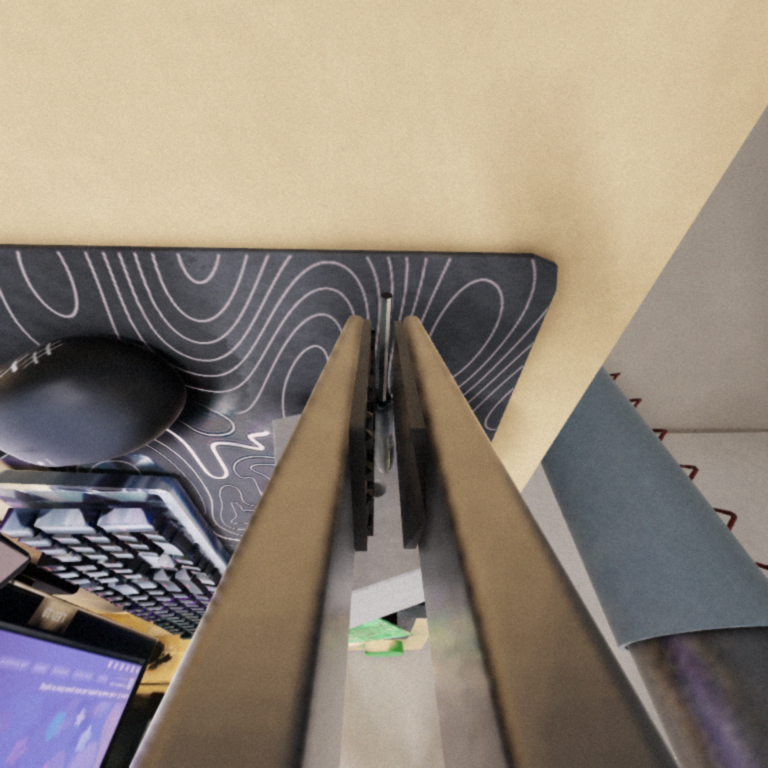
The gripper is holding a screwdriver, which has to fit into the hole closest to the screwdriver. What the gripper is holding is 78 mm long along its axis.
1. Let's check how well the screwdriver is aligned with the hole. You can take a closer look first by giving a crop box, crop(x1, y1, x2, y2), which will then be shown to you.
crop(310, 410, 430, 530)
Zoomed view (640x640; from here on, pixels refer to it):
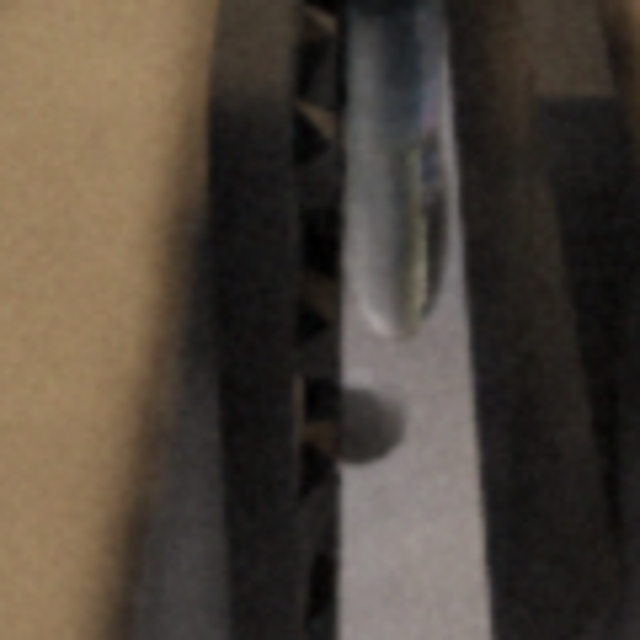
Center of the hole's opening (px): (355, 415)
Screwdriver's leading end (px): (398, 306)
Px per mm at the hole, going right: 13.6
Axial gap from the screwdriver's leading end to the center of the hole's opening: 10 mm
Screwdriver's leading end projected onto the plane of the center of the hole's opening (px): (398, 376)
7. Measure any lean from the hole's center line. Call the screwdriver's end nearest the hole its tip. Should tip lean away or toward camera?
toward
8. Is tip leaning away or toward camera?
away
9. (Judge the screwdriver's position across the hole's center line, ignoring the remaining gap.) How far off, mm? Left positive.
-3 mm
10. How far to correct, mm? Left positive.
3 mm
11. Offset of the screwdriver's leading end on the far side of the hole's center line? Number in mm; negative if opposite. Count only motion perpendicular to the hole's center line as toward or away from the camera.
3
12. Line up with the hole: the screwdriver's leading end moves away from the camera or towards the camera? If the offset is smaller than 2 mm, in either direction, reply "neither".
Towards
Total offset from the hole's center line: 4 mm
